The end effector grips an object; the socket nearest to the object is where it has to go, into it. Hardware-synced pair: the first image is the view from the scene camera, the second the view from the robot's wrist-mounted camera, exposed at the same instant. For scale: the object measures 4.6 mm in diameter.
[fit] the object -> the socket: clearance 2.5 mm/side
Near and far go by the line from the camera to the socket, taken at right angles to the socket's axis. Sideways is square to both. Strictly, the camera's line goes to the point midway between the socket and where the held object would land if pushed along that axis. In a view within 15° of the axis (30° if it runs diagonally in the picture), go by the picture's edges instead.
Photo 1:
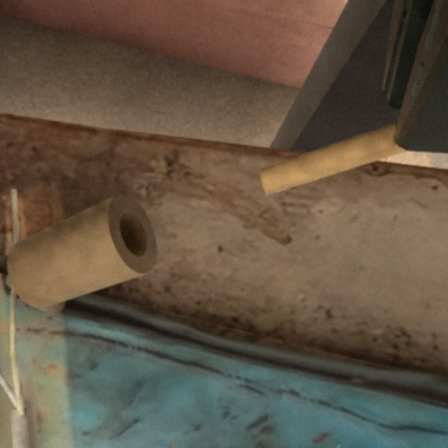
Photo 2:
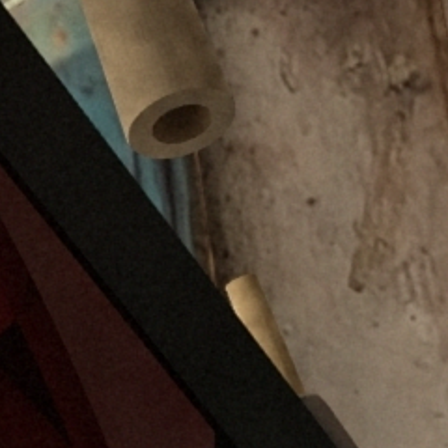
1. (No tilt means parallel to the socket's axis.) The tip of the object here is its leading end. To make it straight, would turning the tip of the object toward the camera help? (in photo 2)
No
